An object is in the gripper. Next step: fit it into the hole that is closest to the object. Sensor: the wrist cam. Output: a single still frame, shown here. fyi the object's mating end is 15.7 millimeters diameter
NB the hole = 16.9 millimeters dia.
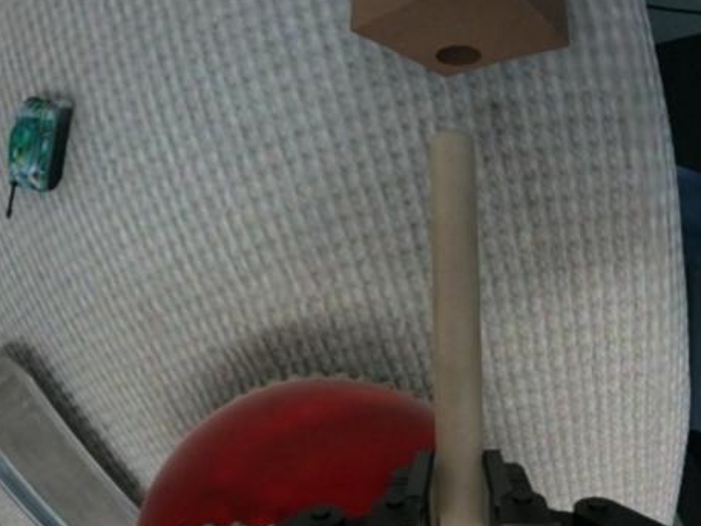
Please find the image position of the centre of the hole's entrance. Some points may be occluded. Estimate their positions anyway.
(458, 56)
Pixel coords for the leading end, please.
(452, 137)
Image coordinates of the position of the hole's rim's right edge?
(482, 55)
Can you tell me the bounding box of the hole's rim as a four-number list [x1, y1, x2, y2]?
[435, 45, 481, 65]
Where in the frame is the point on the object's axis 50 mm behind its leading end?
(455, 271)
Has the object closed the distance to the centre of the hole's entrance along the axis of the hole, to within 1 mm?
no
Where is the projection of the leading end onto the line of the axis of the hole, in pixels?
(460, 137)
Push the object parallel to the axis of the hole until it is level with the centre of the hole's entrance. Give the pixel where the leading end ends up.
(451, 55)
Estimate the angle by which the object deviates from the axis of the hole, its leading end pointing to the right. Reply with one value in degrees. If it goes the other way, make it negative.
-0.6
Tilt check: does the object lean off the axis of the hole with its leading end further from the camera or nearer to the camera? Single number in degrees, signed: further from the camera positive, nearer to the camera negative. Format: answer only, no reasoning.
8.9
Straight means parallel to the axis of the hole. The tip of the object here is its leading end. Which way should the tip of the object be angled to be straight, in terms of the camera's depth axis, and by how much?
Toward the camera, 8.9°
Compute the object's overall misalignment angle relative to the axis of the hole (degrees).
9.0 degrees
